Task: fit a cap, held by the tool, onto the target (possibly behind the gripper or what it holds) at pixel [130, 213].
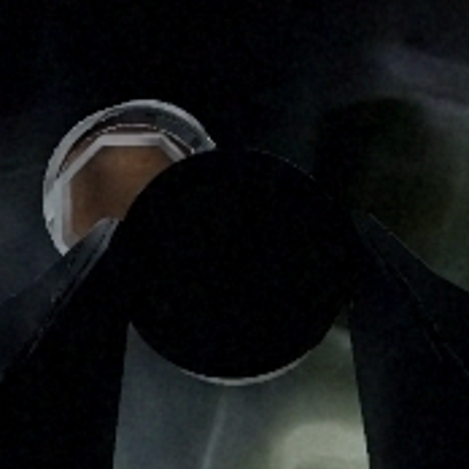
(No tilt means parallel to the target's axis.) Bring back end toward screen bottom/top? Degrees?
Toward screen bottom, 20°
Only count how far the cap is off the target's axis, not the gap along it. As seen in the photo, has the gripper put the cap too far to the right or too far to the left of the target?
It has put it too far to the right.
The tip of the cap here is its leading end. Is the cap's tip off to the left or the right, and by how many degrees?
The right, 5°
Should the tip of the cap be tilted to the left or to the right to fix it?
The tip should be tilted to the left.
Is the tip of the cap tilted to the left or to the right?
The tip is tilted to the right.
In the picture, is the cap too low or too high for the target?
It's too low in the picture.
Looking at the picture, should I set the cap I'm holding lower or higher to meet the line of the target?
higher
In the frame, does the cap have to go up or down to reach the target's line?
It has to go up in the frame.
